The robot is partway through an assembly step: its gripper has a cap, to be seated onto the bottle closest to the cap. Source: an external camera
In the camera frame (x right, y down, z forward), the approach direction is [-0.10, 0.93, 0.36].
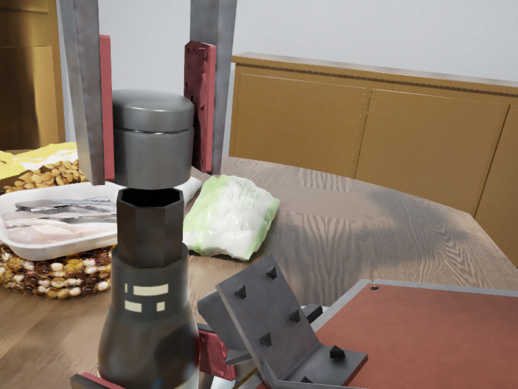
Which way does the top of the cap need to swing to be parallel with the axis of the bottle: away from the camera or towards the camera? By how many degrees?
Away, 2°

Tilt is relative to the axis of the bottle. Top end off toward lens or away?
toward

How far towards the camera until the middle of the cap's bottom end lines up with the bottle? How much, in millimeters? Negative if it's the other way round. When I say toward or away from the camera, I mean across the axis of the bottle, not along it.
-3
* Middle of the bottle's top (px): (151, 195)
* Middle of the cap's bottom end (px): (147, 172)
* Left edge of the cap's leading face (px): (101, 170)
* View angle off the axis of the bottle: 68°
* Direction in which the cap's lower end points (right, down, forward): [-0.14, 0.91, 0.39]
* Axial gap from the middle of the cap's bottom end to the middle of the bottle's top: 10 mm
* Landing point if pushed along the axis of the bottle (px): (147, 197)
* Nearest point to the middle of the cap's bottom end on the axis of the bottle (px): (151, 169)
